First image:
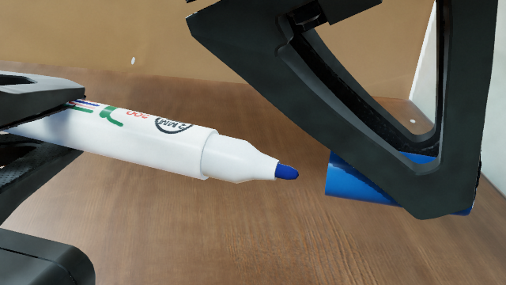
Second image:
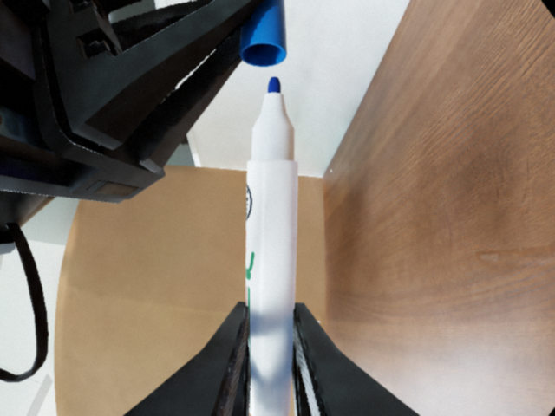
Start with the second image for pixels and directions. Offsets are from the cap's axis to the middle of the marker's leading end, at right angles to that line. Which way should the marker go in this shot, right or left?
It should go left.

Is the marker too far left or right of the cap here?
right

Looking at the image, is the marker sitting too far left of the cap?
No

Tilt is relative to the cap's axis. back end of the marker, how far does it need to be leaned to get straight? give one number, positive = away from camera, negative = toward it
-7°

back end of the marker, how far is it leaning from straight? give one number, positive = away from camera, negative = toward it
+7°

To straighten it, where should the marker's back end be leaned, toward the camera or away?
It should be leaned toward the camera.
